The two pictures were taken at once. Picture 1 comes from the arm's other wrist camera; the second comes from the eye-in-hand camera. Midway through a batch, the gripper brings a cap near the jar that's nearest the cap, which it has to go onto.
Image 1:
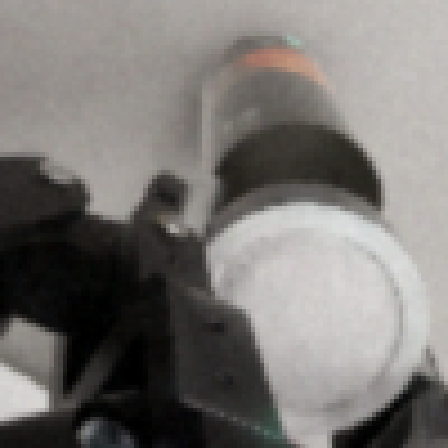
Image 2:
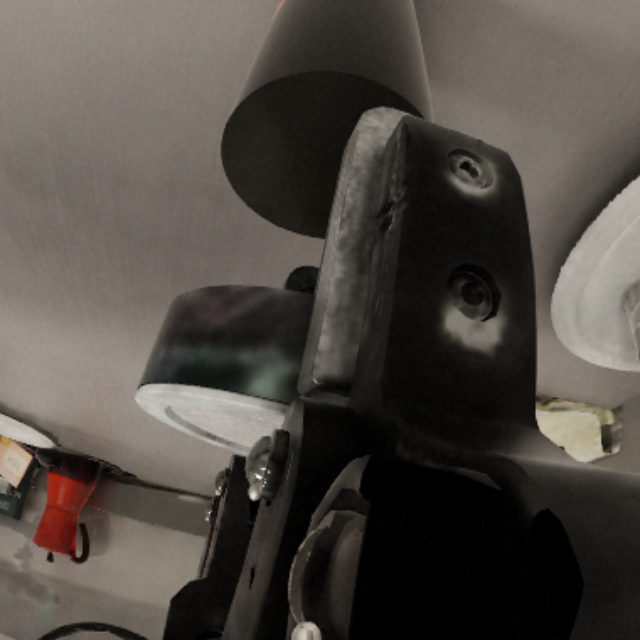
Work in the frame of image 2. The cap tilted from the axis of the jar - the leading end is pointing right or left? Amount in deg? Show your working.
Leading end at [303, 360]
10 mm back along its center line: [286, 427]
If it were straight, that would be at [293, 426]
The difference has a component of 7.1 px left
At about 7.54 px/mm, that's 7.1 / 7.54 = 0.9 mm
Its tail end leans asin(0.9 / 10) = 5° that way, so its leading end points right
=> 5 degrees right
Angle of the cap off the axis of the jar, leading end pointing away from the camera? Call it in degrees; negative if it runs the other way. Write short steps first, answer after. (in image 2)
If it were straight, the cap would be seen about 64° from end-on
It's seen about 71° from end-on
Its tail end leans 71 - 64 = 7° away from the camera, so its leading end points toward the camera
=> -7
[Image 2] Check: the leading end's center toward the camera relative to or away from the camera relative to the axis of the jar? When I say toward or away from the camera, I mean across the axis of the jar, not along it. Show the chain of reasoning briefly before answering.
Image 2: leading end at [303, 360], jar at [328, 167]
Image 1: leading end at [298, 292], jar at [293, 208]
Let g be the gap along the axis, d the offset away from image 2's camera, and s the offset to the right in image 2
s ≈ 0.2 mm
In image 2 it looks 26.7 mm out along the axis: 0.65 g + 0.76 d = 26.7
In image 1 it looks 14.4 mm out along the axis: 0.44 g - 0.54 d + 0.72 s = 14.4
Solving: g = 36.8 mm, d = 3.6 mm
=> Away
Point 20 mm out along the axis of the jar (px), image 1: [305, 251]
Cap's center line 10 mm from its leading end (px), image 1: [301, 317]
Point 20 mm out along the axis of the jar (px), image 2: [317, 252]
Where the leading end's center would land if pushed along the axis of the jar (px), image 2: [327, 181]
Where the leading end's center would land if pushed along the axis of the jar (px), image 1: [279, 204]
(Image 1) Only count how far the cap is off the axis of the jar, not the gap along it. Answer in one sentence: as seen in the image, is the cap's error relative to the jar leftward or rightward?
Its error is leftward.
